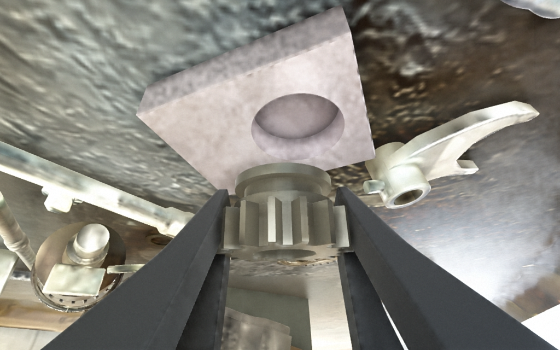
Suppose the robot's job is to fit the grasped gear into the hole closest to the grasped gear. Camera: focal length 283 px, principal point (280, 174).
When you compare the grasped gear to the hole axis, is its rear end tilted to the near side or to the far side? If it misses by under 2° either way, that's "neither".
far side

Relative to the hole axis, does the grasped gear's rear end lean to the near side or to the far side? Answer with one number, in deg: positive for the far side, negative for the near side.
12

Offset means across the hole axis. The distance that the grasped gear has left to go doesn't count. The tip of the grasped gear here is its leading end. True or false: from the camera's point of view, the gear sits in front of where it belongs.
False

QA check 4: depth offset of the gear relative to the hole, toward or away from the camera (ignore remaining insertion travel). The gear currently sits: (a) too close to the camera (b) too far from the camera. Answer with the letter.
b

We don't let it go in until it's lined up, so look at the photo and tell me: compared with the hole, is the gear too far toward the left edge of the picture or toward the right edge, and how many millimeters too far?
Toward the left edge, 5.9 mm
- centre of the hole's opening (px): (297, 131)
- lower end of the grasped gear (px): (282, 183)
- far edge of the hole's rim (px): (298, 160)
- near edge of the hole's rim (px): (296, 93)
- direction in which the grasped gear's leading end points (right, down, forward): [-0.02, -0.91, 0.40]
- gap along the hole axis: 16.3 mm
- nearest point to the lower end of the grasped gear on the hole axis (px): (301, 170)
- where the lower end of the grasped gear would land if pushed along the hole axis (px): (281, 144)
